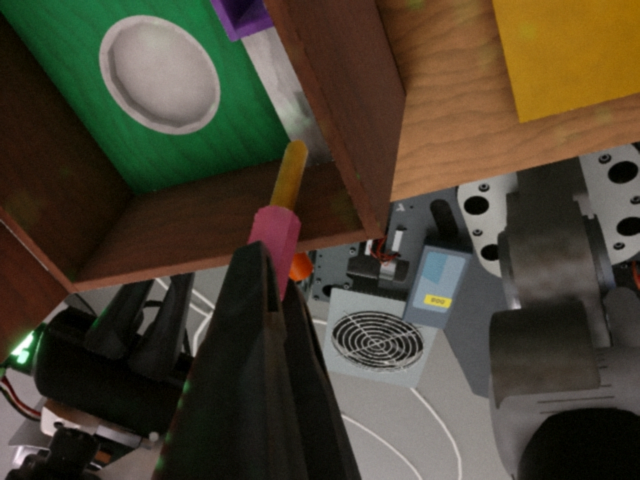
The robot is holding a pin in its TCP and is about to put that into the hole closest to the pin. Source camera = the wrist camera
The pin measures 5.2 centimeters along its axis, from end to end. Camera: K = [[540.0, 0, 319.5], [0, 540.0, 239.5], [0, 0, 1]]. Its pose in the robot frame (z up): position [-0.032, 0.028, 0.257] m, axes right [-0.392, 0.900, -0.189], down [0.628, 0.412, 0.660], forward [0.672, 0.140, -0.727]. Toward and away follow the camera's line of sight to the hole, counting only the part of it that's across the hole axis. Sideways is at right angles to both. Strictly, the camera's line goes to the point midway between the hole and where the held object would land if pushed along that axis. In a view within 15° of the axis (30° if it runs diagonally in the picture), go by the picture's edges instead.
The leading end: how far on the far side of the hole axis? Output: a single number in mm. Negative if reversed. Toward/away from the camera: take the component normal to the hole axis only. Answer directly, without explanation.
9.6
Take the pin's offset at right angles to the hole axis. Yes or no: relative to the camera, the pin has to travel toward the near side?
Yes
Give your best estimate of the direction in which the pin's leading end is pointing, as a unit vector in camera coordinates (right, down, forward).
[0.15, -0.77, 0.62]
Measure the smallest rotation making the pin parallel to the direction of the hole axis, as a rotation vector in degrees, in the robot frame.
[5, -7, 0]
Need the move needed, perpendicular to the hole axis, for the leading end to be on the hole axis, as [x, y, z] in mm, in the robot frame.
[-9.5, -1.1, 0.0]
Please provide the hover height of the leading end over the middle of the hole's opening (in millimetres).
7.8 mm
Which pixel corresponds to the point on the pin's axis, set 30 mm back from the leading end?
(277, 222)
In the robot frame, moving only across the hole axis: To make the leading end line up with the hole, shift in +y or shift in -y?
-y
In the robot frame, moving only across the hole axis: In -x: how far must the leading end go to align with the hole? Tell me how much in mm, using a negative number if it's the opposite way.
9.5
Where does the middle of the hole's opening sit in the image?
(313, 101)
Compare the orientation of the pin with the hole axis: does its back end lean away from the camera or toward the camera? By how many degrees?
away, 7.4°
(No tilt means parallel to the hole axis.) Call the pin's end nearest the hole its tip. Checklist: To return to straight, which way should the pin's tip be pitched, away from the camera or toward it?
The tip should be pitched 7.4° away from the camera.
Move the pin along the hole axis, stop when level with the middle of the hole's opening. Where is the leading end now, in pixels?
(304, 129)
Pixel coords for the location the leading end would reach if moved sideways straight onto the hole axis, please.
(308, 115)
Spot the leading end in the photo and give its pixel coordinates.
(298, 143)
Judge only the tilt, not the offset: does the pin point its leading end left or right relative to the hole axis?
left
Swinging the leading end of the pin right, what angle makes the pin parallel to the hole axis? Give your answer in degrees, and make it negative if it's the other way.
4.9
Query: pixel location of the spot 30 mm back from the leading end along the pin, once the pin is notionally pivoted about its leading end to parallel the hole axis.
(272, 209)
